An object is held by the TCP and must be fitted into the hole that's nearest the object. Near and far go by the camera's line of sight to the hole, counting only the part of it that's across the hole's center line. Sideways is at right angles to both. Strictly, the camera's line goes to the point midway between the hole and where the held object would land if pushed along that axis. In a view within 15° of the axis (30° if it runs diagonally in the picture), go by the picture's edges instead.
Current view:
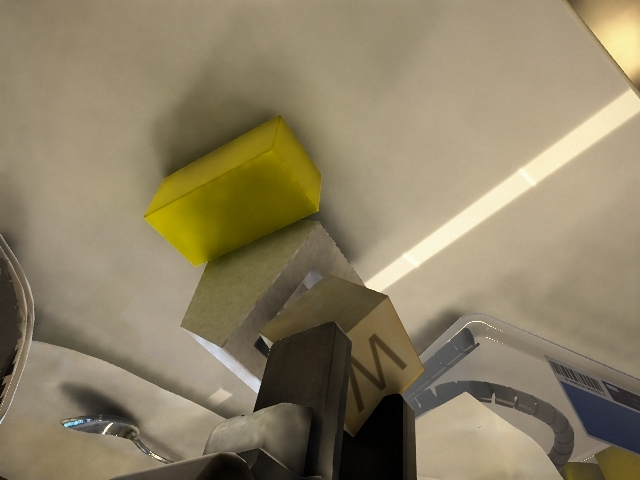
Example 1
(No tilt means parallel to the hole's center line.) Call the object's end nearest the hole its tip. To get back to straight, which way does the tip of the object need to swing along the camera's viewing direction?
Toward the camera
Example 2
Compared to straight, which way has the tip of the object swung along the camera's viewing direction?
Away from the camera
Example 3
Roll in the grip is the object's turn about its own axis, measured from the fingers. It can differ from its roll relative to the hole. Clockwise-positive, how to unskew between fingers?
-10°
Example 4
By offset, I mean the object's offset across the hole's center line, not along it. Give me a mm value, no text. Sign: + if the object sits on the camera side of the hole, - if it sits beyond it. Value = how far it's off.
10.8
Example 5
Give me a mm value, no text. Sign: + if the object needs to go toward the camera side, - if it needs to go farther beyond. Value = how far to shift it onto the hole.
-10.8
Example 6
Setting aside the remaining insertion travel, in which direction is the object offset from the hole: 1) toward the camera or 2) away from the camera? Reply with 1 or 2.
1
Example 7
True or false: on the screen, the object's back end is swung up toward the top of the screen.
False
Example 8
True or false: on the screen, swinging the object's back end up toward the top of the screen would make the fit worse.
False
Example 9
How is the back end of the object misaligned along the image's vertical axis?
Tilted down
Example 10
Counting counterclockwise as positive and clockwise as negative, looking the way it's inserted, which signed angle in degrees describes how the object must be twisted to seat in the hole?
9°
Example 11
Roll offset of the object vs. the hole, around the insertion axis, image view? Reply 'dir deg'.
cw 9
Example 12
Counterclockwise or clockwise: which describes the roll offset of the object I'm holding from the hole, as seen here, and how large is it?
Clockwise, 9°.
